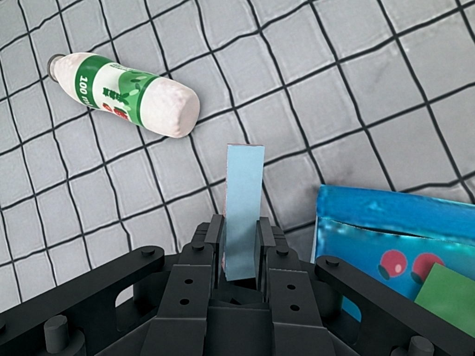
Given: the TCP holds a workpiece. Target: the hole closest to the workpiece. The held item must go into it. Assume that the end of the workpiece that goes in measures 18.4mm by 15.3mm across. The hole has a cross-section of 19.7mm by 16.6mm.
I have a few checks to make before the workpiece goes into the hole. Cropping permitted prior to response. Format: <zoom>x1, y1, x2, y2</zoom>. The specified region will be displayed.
<zoom>140, 160, 320, 340</zoom>
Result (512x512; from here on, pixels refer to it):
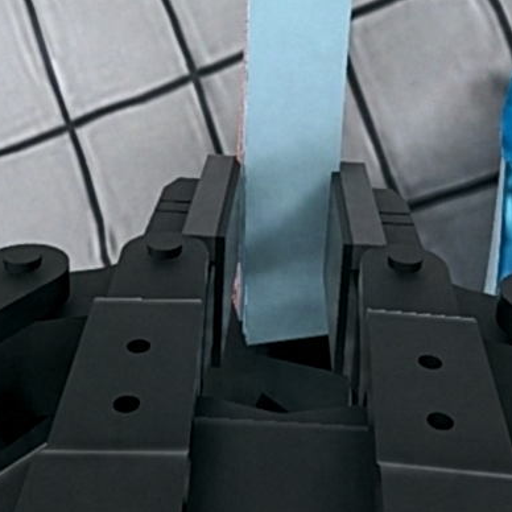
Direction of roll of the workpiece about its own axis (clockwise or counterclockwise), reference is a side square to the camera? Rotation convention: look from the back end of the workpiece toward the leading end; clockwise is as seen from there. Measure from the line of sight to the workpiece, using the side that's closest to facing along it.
Counterclockwise
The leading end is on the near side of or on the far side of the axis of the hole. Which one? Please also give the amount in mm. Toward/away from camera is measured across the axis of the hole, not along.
3.6 mm to the far side
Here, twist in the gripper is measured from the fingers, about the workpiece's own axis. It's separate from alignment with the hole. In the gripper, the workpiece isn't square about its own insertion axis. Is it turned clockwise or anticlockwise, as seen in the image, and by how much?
anticlockwise, 14.7°
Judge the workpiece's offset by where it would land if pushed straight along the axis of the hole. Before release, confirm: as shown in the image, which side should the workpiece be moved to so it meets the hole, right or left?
Right
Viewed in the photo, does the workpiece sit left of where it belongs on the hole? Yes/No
Yes
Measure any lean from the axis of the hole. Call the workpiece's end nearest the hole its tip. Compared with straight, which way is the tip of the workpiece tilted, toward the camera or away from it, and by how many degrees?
Away from the camera, 11.9°
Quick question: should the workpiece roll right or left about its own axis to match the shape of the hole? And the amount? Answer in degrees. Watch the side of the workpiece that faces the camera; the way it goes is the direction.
29.9 degrees left
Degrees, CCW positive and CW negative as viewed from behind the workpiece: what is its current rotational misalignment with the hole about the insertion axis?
29.9°
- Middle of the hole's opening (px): [309, 341]
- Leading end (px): [279, 312]
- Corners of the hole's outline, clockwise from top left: [274, 310], [364, 329], [349, 375], [250, 352]
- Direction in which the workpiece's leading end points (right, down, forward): [-0.05, 0.91, 0.41]
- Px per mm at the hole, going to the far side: 2.8
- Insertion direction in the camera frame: [-0.07, 0.97, 0.22]
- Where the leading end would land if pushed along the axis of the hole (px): [278, 328]
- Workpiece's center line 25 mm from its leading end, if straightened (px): [288, 197]
